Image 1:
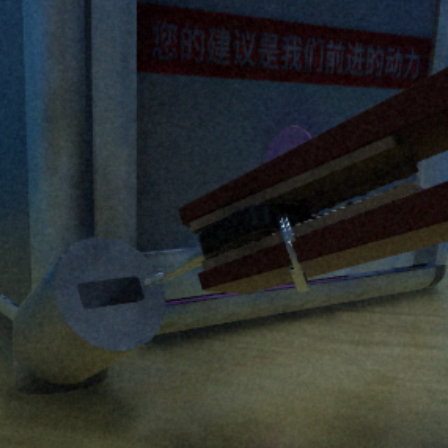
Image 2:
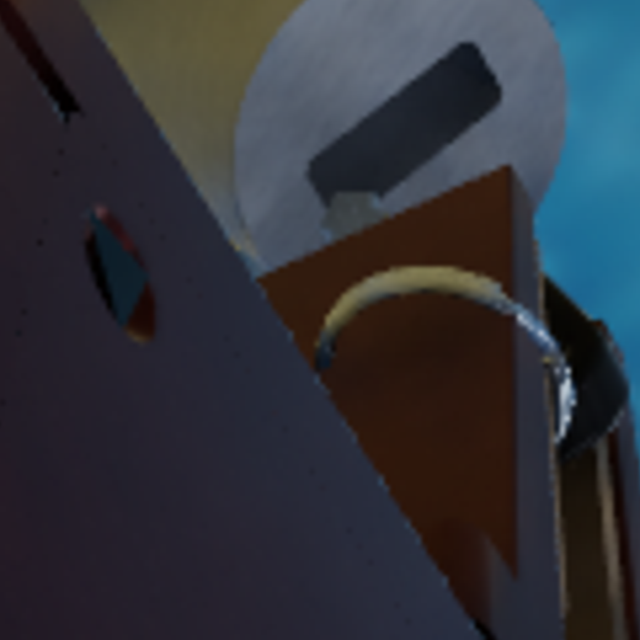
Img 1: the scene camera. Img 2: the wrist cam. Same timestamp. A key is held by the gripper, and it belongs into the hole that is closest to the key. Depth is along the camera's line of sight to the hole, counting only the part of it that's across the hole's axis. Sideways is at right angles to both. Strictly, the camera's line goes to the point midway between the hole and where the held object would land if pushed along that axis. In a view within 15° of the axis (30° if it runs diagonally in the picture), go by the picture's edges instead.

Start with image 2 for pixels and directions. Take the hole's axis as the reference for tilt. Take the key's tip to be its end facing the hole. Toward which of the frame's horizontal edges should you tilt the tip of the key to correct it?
Toward the bottom edge
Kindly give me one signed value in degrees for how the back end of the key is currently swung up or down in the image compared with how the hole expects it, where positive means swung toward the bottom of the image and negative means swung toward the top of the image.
+10°
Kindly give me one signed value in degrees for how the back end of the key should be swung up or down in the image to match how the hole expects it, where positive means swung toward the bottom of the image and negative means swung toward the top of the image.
-10°
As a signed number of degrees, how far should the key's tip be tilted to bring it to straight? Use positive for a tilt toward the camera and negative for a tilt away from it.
+8°
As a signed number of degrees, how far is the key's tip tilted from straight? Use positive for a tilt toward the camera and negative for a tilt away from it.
-8°
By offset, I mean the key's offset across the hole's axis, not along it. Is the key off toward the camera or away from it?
toward
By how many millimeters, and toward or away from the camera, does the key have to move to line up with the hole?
3 mm away from the camera.
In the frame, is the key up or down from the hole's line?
It's down from the line in the frame.
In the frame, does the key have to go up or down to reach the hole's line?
It has to go up in the frame.
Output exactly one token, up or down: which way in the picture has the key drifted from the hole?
down
